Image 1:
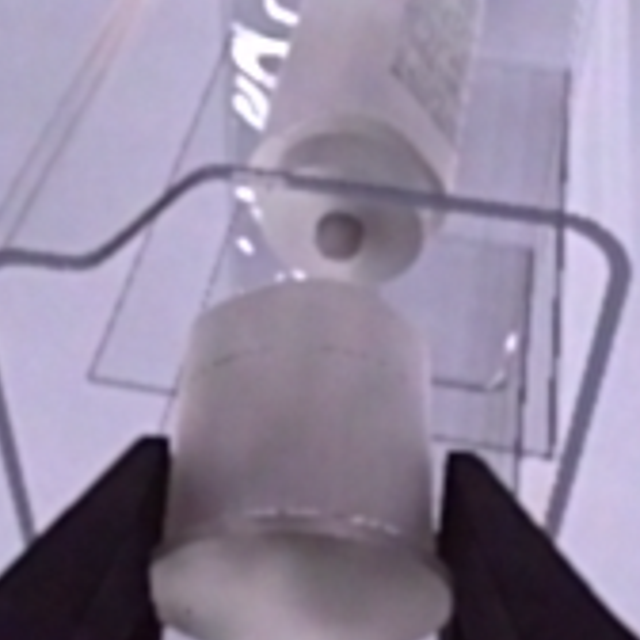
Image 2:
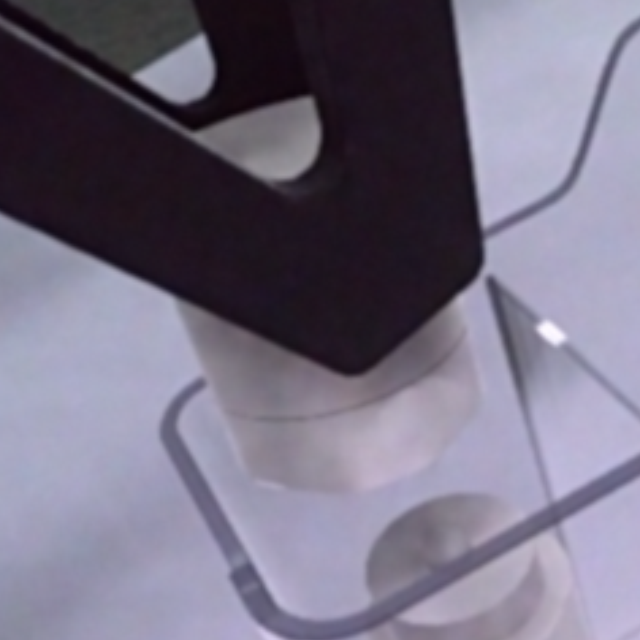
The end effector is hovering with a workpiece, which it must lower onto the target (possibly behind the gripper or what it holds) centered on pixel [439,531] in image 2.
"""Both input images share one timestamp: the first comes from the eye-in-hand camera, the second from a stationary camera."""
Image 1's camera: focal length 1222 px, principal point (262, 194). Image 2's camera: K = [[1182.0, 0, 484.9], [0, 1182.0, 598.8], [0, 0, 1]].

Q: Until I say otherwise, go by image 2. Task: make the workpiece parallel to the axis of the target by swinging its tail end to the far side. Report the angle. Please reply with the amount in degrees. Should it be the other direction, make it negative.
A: -9.9
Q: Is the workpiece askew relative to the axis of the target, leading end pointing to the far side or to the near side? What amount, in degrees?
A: 9.9 degrees to the near side
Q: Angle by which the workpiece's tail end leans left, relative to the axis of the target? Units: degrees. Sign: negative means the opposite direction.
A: -3.8
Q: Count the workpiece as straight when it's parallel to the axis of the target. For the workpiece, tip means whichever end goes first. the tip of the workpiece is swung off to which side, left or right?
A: left
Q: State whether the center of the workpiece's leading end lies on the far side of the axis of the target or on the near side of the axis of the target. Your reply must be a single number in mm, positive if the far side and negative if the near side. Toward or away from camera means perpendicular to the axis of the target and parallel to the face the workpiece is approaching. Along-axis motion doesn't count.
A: -0.5
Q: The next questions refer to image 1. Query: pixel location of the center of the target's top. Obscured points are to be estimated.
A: (334, 252)
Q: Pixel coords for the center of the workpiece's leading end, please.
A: (306, 351)
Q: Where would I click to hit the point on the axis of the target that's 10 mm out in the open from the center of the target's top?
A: (318, 317)
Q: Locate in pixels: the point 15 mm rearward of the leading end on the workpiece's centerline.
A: (301, 486)
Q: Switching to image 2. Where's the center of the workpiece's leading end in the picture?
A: (361, 422)
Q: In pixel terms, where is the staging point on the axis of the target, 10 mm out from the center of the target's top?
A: (413, 464)
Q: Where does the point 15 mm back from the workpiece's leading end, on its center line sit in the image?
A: (313, 275)
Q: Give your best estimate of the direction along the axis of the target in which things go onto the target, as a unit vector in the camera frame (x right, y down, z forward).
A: [0.23, 0.63, 0.74]
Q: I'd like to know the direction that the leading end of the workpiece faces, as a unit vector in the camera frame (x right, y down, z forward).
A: [0.22, 0.76, 0.61]
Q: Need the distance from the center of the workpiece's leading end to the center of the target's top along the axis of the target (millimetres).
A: 17.6
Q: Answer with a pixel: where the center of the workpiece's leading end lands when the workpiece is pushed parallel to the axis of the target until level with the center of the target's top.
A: (413, 545)
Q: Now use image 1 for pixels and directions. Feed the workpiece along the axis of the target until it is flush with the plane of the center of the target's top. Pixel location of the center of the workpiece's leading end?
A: (336, 232)
